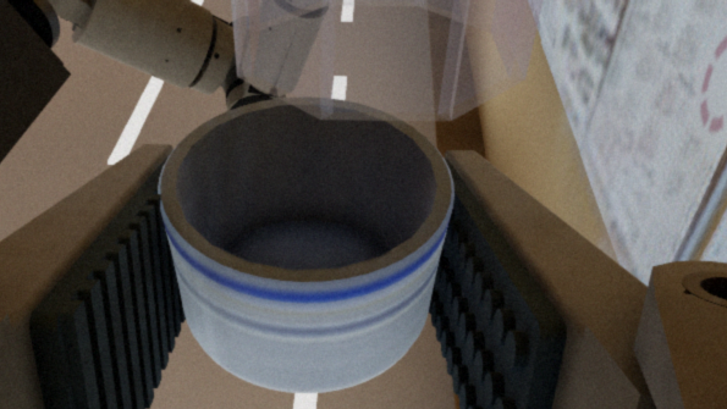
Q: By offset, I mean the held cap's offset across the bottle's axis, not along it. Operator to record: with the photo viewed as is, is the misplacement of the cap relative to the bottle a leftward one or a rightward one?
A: Leftward

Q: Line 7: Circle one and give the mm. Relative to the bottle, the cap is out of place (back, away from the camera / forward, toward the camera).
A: Back, away from the camera, 2 mm

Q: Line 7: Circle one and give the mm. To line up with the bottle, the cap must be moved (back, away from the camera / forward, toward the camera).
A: Forward, toward the camera, 2 mm

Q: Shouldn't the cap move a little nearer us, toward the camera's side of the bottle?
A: Yes

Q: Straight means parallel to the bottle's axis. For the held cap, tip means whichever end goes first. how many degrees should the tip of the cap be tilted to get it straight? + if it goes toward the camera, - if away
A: -5°
